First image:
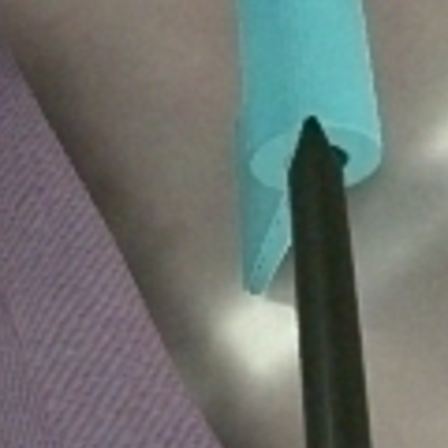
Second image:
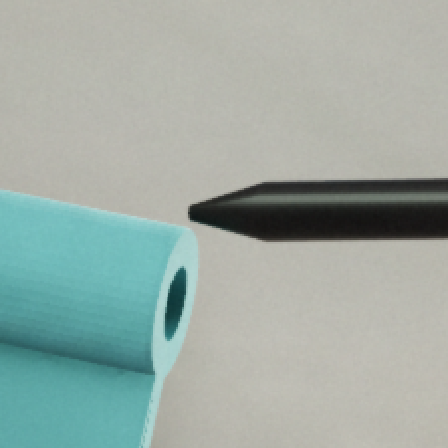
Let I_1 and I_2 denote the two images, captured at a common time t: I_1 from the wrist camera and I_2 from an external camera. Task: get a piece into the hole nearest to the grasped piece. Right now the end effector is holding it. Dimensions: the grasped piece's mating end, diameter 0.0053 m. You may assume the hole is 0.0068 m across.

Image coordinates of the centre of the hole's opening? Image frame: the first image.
(316, 161)
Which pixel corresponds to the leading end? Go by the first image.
(310, 121)
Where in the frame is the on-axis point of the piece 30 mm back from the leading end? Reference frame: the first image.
(334, 388)
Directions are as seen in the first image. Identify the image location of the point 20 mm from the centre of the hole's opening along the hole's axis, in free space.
(334, 342)
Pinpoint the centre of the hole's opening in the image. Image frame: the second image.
(175, 303)
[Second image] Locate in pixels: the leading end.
(190, 213)
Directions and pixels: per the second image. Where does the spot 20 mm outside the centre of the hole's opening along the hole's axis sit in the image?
(391, 348)
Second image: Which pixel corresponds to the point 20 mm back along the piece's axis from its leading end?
(408, 209)
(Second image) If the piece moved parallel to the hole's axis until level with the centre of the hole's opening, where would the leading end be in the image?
(187, 212)
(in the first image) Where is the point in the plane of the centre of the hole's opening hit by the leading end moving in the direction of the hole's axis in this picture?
(310, 118)
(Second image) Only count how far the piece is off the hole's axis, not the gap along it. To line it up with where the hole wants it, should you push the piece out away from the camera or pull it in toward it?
Push out
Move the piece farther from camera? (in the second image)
Yes
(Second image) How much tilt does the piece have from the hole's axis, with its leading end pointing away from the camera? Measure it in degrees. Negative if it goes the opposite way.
4
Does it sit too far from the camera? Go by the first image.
No.
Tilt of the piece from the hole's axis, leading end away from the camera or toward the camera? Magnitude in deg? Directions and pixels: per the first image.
Away, 12 deg
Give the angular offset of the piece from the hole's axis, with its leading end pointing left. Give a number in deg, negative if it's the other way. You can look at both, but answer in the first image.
-1
